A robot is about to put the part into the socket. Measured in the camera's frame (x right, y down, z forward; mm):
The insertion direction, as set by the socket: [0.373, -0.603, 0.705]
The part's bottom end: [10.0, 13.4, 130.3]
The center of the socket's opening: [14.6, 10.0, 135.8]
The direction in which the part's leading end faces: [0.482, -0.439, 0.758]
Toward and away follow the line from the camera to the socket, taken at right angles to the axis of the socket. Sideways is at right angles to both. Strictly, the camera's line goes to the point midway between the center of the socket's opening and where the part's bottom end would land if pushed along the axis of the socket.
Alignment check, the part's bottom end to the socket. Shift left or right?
Right

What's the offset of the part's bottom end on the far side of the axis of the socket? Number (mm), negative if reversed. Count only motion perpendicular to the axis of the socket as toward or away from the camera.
-0.5

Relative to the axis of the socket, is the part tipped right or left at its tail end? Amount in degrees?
Left, 9.2°

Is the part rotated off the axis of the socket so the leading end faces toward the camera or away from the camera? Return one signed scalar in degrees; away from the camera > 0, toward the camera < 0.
7.3
